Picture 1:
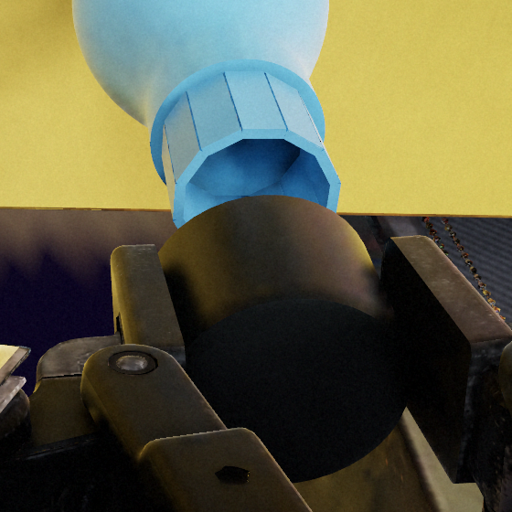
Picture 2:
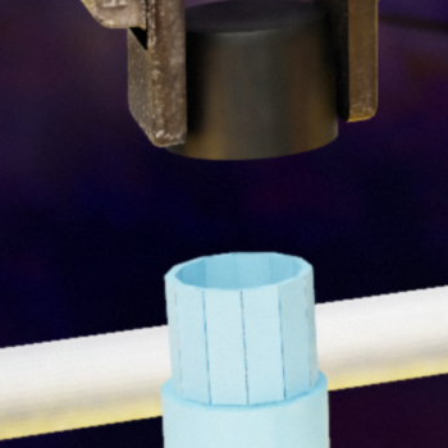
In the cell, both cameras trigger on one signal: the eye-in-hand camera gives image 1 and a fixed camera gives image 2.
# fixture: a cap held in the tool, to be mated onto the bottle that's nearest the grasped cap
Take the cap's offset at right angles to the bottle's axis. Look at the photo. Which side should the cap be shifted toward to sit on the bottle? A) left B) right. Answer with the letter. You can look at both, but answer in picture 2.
A

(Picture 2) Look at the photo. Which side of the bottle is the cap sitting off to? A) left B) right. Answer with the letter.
B

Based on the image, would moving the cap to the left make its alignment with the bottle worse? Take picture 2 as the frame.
No

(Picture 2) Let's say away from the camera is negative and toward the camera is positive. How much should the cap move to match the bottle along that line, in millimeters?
+0.9 mm

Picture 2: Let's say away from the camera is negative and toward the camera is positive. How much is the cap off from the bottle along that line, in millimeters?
-0.9 mm
